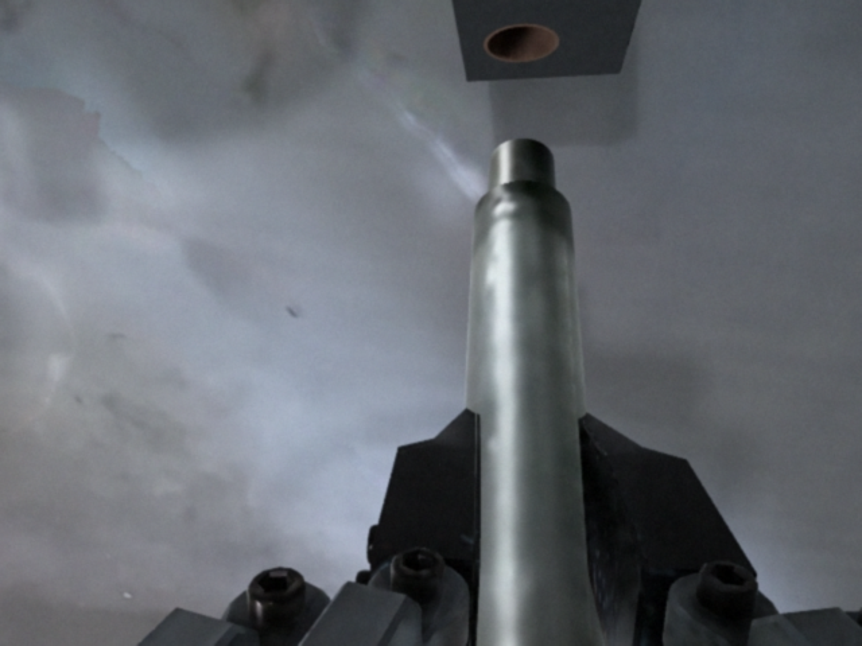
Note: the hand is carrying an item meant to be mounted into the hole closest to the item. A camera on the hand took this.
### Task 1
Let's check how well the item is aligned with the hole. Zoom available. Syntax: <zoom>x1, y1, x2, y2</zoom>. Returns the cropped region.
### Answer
<zoom>270, 0, 780, 510</zoom>
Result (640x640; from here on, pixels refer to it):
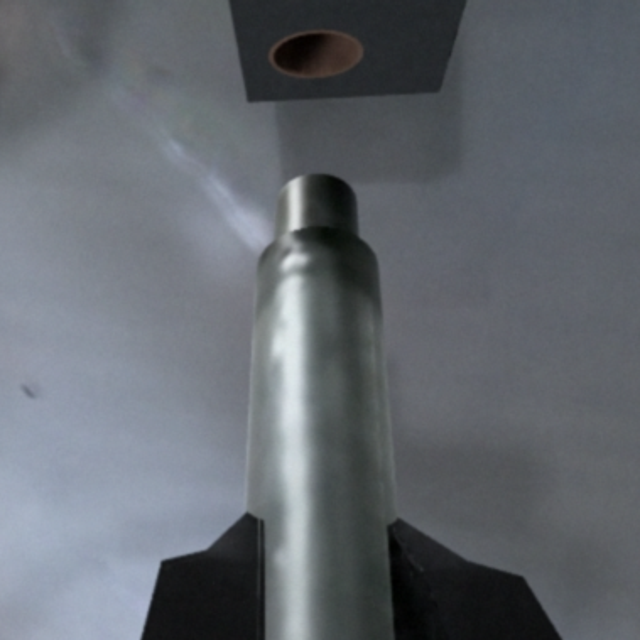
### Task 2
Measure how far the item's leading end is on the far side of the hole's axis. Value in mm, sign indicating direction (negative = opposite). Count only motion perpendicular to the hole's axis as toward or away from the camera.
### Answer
-2
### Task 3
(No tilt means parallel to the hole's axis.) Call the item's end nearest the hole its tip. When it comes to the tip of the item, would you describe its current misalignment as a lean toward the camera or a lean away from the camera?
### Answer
Away
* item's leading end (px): x=315, y=206
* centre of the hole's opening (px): x=315, y=55
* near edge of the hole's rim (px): x=315, y=32
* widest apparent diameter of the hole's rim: 85 px
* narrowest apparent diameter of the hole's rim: 42 px
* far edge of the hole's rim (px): x=315, y=75
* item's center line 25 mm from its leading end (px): x=317, y=296
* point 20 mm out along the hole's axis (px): x=316, y=148
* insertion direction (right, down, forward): [0.01, -0.99, 0.10]
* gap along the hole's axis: 33 mm
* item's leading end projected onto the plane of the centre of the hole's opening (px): x=315, y=51
